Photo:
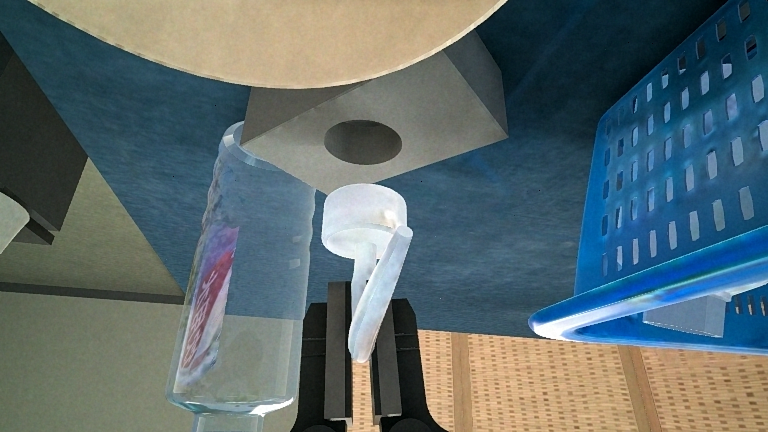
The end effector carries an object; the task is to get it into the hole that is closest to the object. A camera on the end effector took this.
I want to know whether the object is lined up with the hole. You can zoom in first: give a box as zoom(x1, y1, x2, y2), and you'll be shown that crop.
zoom(150, 12, 570, 432)
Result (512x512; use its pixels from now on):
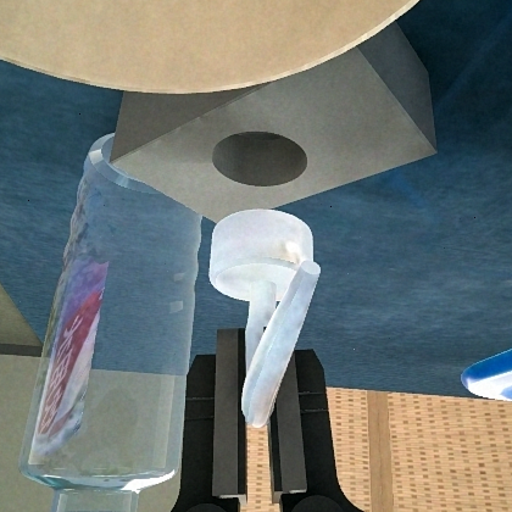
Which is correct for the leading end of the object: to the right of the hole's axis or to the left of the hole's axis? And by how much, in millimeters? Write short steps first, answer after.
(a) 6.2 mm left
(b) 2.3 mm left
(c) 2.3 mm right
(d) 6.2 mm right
Leading end at (262, 233), hole at (259, 161)
Gap along the axis ≈ 28.5 mm
Pushed straight in, it lands at (266, 157)
Its miss has a component of 6.9 px to the right
Scale that way ≈ 2.98 px/mm
Offset = 6.9 / 2.98 = 2.3 mm
Answer: c
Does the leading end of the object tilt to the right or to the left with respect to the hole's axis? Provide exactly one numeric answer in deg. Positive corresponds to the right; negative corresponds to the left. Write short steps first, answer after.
Leading end at (262, 233)
50 mm back along its center line: (259, 397)
If it were straight, that would be at (253, 399)
The difference has a component of 5.0 px to the right
At about 3.76 px/mm, that's 5.0 / 3.76 = 1.3 mm
Its rear end leans asin(1.3 / 50) = 1° that way, so its leading end points to the left
Answer: -1
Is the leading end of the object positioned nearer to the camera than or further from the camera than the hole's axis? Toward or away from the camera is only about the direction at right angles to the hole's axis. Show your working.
Leading end at (262, 233), hole at (259, 161)
Gap along the axis ≈ 28.5 mm
Pushed straight in, it lands at (266, 157)
Its miss has a component of 4.6 px nearer to the camera
Scale that way ≈ 1.7 px/mm
Offset = 4.6 / 1.7 = 2.7 mm
Answer: Nearer
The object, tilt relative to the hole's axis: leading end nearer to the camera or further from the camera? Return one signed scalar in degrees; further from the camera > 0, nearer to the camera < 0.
4
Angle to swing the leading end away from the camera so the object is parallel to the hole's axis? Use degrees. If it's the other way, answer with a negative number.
-4
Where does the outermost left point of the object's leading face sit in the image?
(213, 231)
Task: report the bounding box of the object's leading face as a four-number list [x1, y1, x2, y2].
[213, 206, 311, 256]
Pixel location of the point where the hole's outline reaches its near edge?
(261, 131)
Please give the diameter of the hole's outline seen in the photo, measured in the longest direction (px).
96 px
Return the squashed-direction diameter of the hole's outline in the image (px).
55 px
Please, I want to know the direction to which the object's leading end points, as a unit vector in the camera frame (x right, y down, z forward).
[0.00, -0.88, 0.48]
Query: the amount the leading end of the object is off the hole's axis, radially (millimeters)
3.6 mm
